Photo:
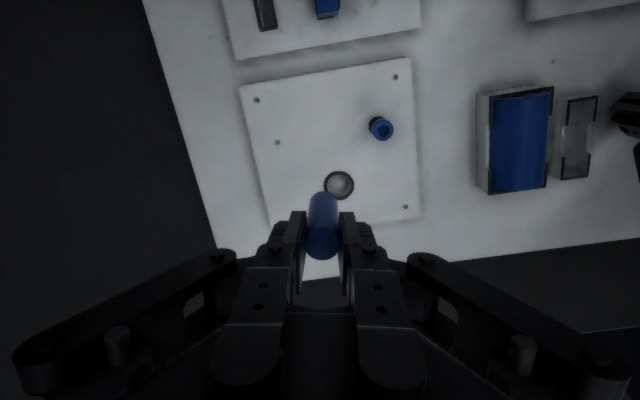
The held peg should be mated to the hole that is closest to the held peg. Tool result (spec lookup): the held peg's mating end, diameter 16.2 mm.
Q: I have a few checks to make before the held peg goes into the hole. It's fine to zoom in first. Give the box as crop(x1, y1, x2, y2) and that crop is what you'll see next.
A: crop(240, 130, 380, 270)
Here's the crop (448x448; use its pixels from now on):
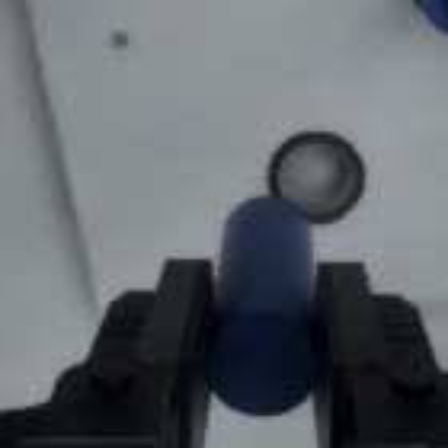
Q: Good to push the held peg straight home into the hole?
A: No. Move the held peg 10.5 mm to the right and 6.2 mm further from the camera. Then push it straight in.
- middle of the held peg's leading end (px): x=267, y=237
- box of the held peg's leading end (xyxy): [222, 194, 312, 279]
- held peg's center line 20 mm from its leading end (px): x=265, y=280
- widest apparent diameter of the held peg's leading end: 90 px
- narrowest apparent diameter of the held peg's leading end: 84 px
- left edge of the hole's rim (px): x=278, y=181
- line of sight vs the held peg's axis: 20.4 degrees
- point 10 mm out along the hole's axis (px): x=318, y=194
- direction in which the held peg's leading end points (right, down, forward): [0.03, -0.34, 0.94]
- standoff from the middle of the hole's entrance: 48.8 mm
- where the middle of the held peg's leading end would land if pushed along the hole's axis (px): x=268, y=155
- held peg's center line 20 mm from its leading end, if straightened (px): x=267, y=283
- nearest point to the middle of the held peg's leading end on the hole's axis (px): x=327, y=265
